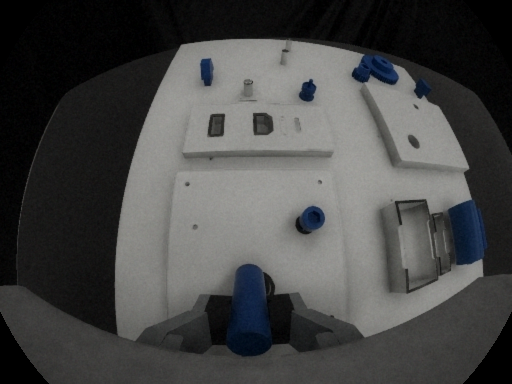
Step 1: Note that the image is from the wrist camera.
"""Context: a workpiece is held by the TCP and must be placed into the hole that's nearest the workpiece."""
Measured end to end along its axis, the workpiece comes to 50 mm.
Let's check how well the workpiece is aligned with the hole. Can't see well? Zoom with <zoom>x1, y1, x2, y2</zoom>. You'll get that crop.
<zoom>190, 170, 380, 360</zoom>
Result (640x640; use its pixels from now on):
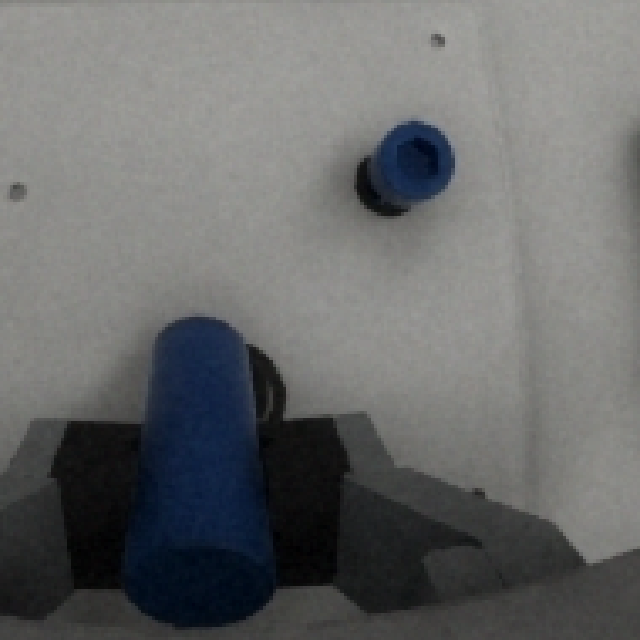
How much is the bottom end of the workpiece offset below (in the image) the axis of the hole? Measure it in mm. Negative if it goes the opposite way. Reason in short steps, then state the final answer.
Leading end at [199, 356], hole at [223, 400]
Gap along the axis ≈ 4.1 mm
Pushed straight in, it lands at [199, 354]
Its miss has a component of 45.7 px toward the top of the picture
Scale that way ≈ 5.6 px/mm
Offset = 45.7 / 5.6 = 8.2 mm
So: -8.2
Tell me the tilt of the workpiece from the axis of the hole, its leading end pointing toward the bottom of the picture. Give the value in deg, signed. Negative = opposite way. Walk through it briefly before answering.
Leading end at [199, 356]
30 mm back along its center line: [199, 473]
If it were straight, that would be at [197, 368]
The difference has a component of 109.2 px toward the bottom of the picture
At about 7.63 px/mm, that's 109.2 / 7.63 = 14.3 mm
Its rear end leans asin(14.3 / 30) = 28° that way, so its leading end points toward the top of the picture
So: -28
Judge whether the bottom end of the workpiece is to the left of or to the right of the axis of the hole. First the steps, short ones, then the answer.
Leading end at [199, 356], hole at [223, 400]
Gap along the axis ≈ 4.1 mm
Pushed straight in, it lands at [199, 354]
Its miss has a component of 23.7 px left
Scale that way ≈ 5.83 px/mm
Offset = 23.7 / 5.83 = 4.1 mm
So: left
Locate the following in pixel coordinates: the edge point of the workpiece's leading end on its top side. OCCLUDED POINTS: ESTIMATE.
[199, 314]
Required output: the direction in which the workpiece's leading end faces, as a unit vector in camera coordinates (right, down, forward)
[-0.03, -0.12, 0.99]
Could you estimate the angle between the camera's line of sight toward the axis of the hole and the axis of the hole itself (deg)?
7 degrees
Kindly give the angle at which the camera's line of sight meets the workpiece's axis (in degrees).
32 degrees
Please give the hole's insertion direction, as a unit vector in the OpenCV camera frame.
[-0.03, 0.37, 0.93]
